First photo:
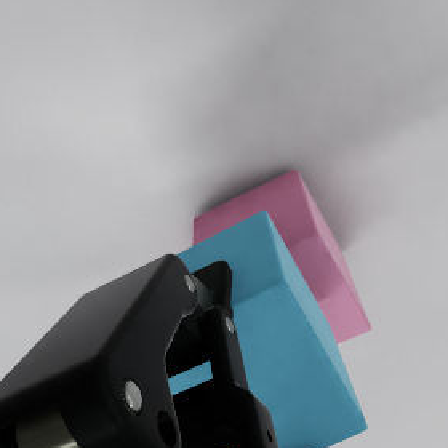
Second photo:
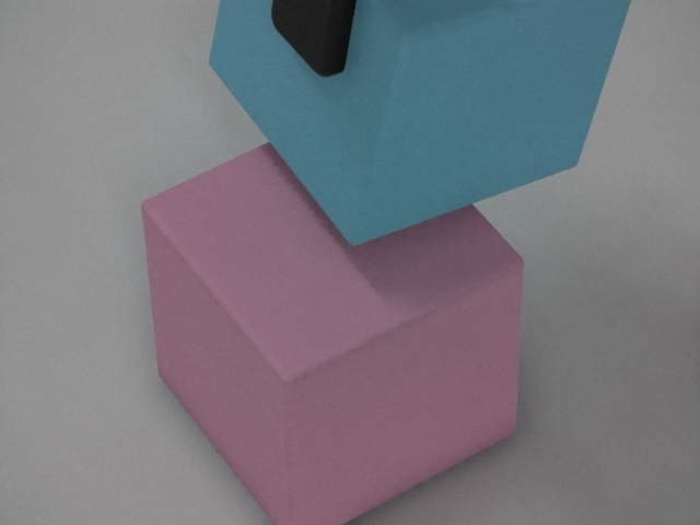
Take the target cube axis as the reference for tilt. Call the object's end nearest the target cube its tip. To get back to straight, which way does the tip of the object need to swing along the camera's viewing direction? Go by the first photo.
Toward the camera

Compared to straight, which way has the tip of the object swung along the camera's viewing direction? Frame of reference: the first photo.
Away from the camera

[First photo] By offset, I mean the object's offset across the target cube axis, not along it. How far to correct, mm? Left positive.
-20.5 mm

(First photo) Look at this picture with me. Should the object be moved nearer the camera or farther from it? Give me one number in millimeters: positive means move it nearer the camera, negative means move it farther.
-18.2 mm
